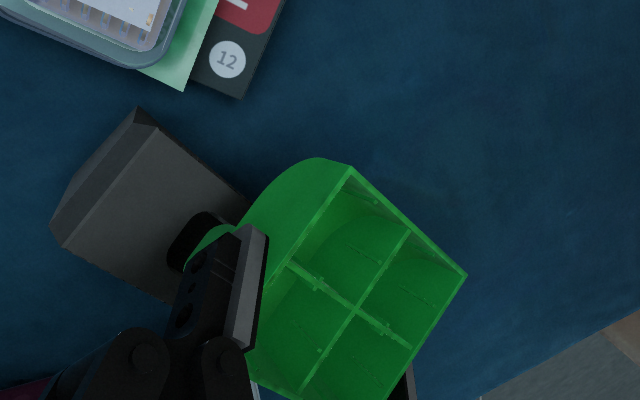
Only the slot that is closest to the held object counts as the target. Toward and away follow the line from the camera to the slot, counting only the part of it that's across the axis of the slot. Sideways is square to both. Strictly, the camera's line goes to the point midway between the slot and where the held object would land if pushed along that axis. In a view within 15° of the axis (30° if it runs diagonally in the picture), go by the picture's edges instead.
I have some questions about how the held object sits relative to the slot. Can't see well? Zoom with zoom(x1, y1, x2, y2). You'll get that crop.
zoom(140, 100, 440, 400)
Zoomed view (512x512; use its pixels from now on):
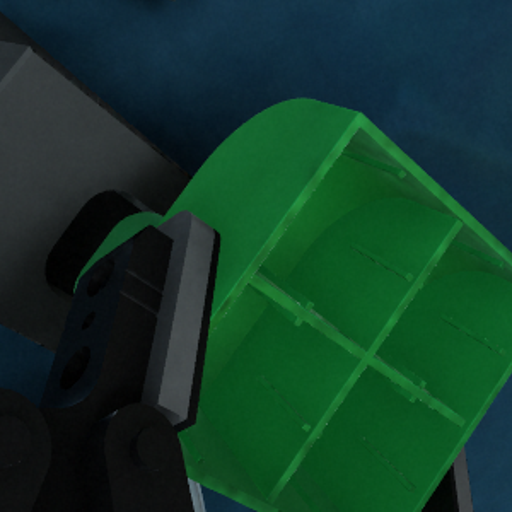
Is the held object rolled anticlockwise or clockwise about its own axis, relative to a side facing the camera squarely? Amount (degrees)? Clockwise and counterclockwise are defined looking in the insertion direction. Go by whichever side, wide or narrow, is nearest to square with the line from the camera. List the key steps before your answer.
Across its leading end, its midline runs from (161, 361) to (232, 263)
Square to the camera, that would run from (152, 354) to (240, 271)
So it's rolled about 13° anticlockwise
Final answer: 13° anticlockwise
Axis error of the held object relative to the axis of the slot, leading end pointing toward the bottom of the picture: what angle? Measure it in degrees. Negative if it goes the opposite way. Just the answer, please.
-7
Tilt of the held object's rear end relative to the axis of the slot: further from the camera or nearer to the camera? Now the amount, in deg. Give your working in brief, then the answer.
If it were straight, the held object would be seen about 36° from end-on
It's seen about 30° from end-on
Its rear end leans 36 - 30 = 6° nearer to the camera, so its leading end points further from the camera
Final answer: 6° nearer
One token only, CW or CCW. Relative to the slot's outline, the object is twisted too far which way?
CCW
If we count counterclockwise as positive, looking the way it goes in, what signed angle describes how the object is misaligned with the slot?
2°
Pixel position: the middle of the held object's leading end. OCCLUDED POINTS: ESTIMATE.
(197, 312)
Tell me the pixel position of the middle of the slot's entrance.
(158, 286)
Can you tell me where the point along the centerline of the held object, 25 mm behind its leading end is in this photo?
(238, 356)
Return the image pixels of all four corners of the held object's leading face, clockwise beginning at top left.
(135, 196), (315, 320), (251, 412), (57, 302)
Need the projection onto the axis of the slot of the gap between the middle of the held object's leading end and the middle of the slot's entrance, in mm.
20.1
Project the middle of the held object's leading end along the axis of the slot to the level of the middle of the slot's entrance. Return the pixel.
(158, 286)
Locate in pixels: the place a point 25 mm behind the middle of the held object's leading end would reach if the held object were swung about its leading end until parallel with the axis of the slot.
(255, 350)
